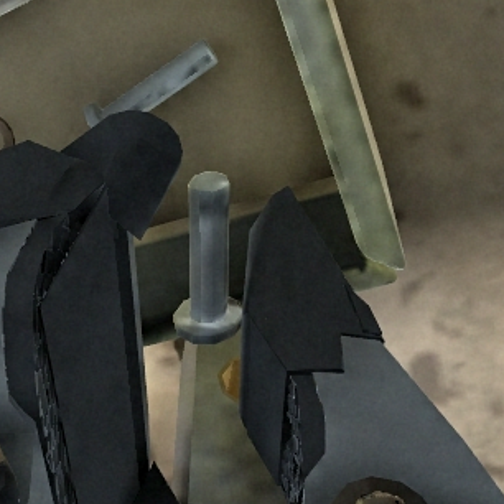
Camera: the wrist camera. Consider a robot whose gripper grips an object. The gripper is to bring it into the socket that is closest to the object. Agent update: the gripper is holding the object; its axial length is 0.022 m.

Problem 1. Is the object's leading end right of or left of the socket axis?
left
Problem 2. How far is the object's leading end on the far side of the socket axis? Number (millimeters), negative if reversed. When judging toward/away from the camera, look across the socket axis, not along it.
-4
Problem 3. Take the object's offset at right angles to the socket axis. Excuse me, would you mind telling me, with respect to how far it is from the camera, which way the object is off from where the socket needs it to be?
Too near the camera
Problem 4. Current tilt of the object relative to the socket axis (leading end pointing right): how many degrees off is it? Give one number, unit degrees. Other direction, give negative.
+7.8
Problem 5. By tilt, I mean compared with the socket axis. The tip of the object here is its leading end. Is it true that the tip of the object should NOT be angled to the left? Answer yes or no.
no
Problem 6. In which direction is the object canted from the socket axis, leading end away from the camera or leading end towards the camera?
away
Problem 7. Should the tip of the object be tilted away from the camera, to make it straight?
No
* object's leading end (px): (208, 323)
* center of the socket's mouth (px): (264, 381)
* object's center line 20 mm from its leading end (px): (208, 200)
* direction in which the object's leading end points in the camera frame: [0.01, 0.78, 0.63]
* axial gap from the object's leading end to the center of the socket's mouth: 11 mm
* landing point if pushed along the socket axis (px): (197, 383)
